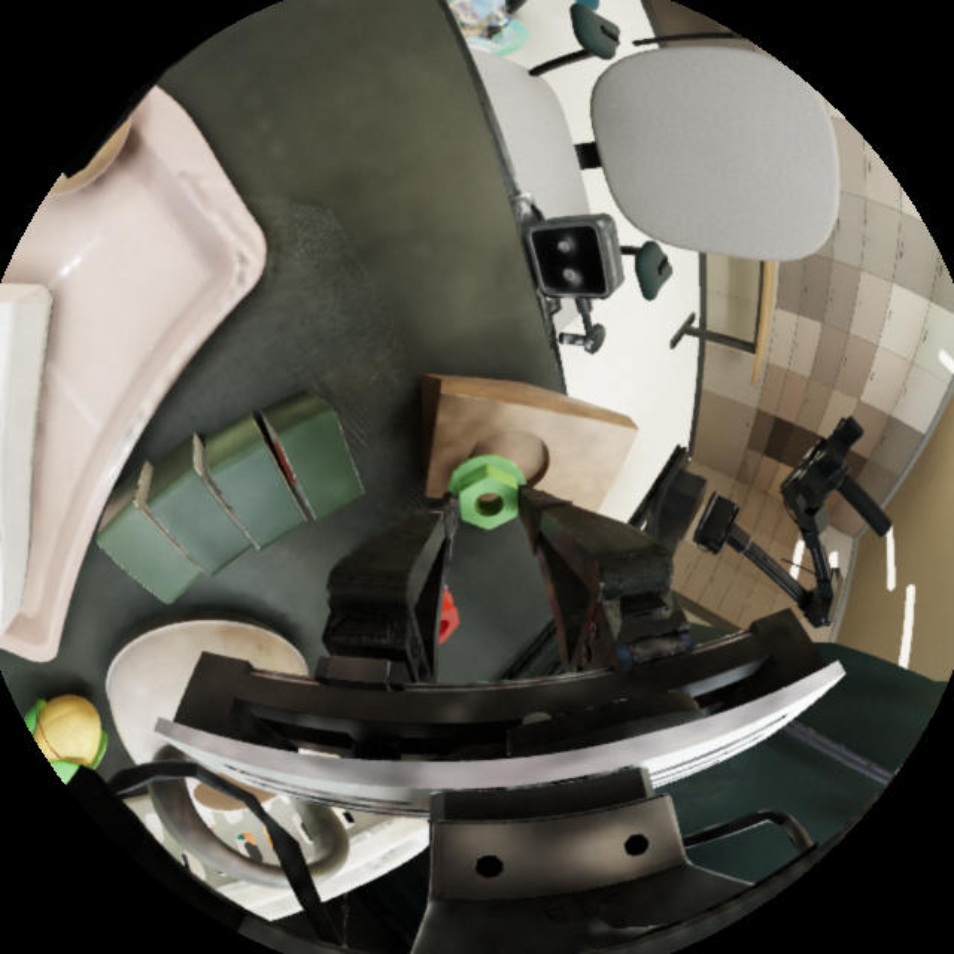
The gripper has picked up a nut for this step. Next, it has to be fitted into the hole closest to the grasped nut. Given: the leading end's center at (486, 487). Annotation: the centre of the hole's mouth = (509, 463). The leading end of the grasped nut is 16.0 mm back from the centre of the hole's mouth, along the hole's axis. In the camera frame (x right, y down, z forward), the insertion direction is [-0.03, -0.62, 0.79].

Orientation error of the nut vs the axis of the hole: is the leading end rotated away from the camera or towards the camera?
Away
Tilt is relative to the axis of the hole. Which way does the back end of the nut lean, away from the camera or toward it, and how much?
Toward the camera, 6 degrees.
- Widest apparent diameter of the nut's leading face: 77 px
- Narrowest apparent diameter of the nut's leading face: 64 px
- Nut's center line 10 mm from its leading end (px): (488, 500)
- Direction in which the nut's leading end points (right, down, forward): [-0.04, -0.52, 0.85]
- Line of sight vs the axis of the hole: 37°
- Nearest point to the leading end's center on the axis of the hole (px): (512, 485)
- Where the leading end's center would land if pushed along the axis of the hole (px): (485, 466)
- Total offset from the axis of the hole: 12 mm
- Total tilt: 7°
